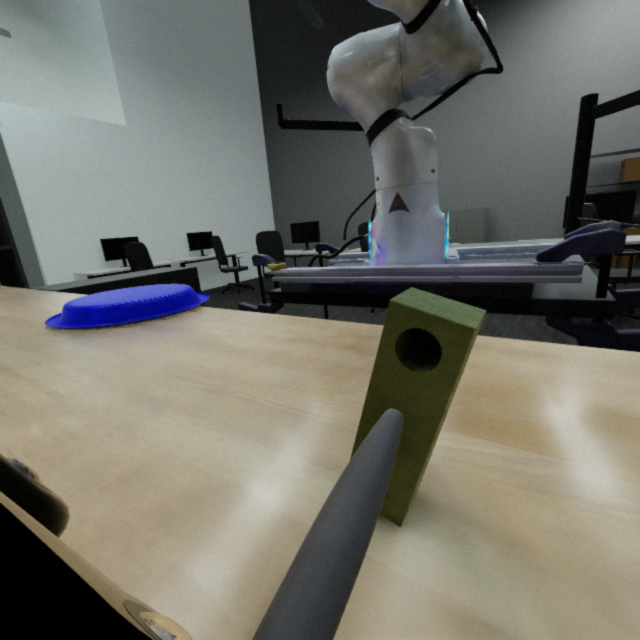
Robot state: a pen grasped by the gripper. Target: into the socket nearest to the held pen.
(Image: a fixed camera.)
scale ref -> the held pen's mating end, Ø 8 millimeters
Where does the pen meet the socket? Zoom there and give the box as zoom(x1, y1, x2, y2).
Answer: zoom(290, 310, 540, 560)
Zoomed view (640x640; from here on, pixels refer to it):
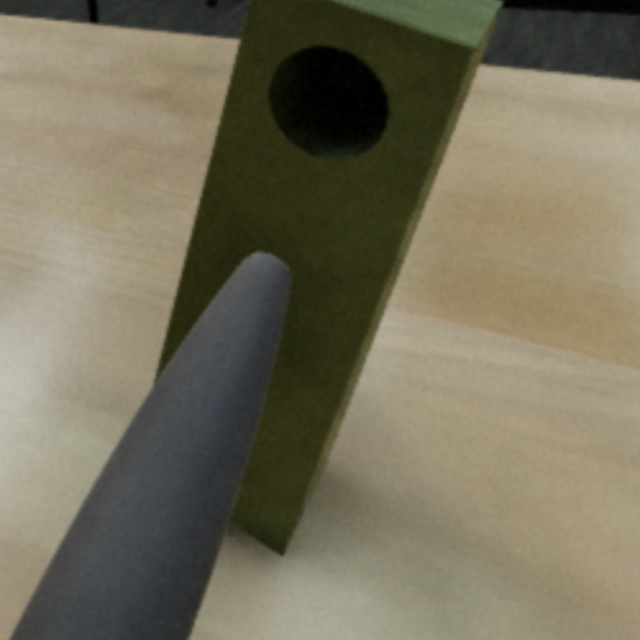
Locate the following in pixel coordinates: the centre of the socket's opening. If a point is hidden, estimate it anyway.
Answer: (326, 103)
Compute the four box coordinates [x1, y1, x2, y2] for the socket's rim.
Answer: [268, 46, 387, 159]
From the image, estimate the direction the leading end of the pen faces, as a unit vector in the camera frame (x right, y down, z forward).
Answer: [0.48, -0.55, 0.68]
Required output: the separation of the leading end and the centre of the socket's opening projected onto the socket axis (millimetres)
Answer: 22.0
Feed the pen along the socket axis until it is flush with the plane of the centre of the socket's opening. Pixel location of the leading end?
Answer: (342, 168)
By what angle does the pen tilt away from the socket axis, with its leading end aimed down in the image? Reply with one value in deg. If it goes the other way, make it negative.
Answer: -18
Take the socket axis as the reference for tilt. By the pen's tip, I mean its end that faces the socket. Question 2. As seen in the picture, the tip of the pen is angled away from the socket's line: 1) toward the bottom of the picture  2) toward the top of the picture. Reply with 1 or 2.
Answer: 2
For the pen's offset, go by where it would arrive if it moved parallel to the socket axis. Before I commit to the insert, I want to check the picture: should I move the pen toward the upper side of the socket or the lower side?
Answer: Move it toward the upper side in the picture.
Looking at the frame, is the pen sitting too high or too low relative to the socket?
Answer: Too low
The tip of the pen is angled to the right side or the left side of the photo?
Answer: It is angled to the left side.
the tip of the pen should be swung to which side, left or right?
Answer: right
